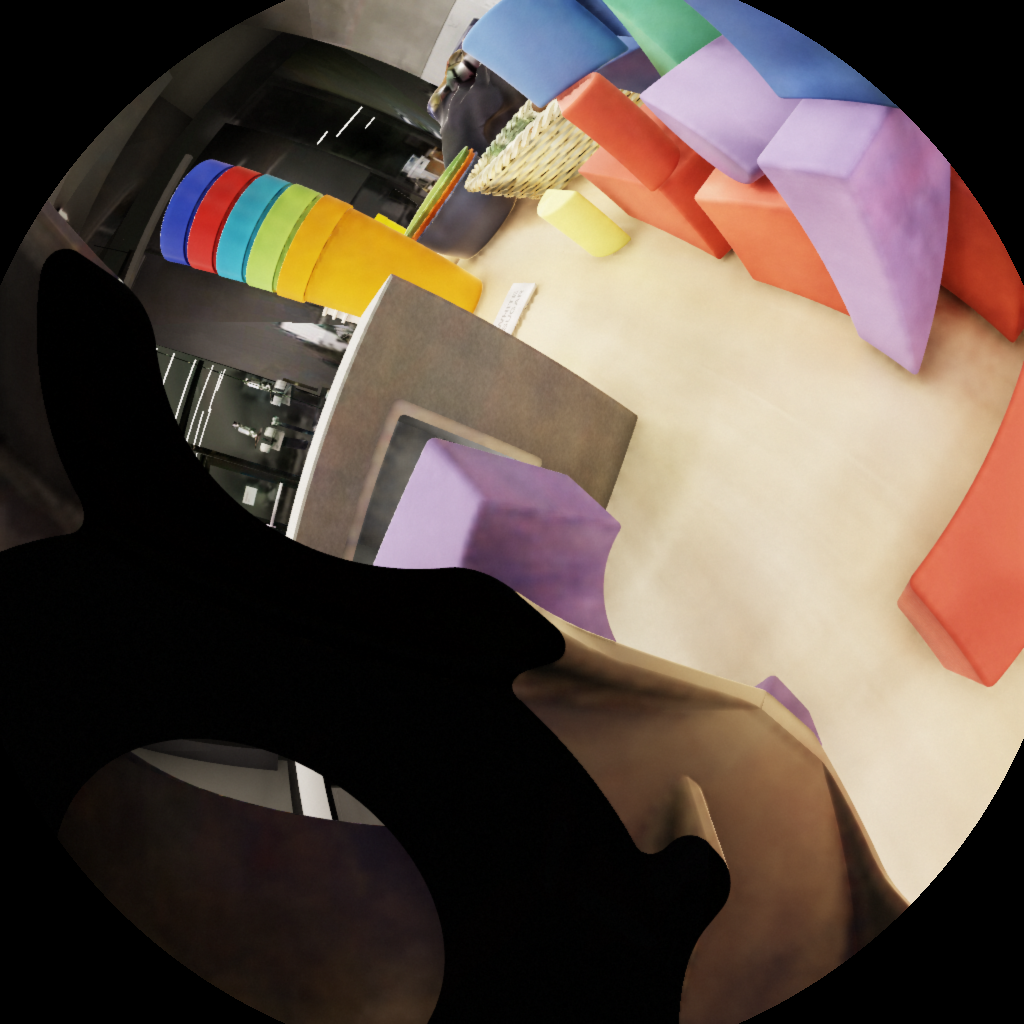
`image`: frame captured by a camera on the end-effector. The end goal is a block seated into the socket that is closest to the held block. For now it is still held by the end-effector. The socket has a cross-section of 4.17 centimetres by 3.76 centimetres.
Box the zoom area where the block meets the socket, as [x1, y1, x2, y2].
[240, 300, 660, 720]
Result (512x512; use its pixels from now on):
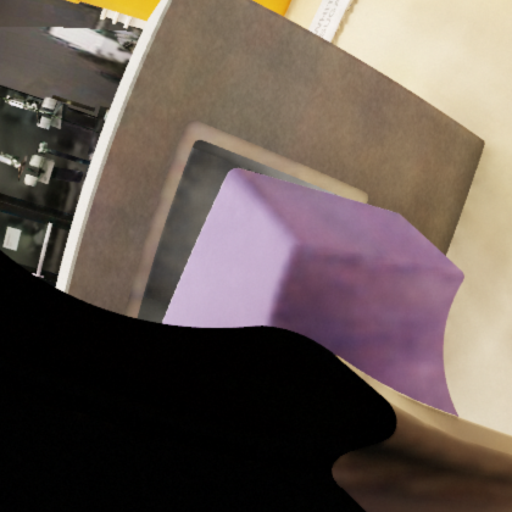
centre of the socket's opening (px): [247, 271]
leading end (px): [271, 290]
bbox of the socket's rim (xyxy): [128, 137, 356, 377]
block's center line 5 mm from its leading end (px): [285, 310]
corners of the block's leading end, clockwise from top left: [228, 162], [400, 210], [299, 366], [139, 373]
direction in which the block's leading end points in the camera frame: [-0.52, -0.60, 0.61]
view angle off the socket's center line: 26°
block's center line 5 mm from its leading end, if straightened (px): [284, 300]
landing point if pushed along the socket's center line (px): [241, 266]

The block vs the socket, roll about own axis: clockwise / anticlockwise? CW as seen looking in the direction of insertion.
anticlockwise

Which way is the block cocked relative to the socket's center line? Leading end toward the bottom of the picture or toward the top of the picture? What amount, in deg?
up, 23°

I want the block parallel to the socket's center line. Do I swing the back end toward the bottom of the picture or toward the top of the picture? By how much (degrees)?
up, 23°

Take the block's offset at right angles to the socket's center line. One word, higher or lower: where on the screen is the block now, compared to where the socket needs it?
higher

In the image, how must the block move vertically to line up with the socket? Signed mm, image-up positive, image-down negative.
-1.1 mm

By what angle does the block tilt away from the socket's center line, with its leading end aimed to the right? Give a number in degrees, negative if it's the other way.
-4
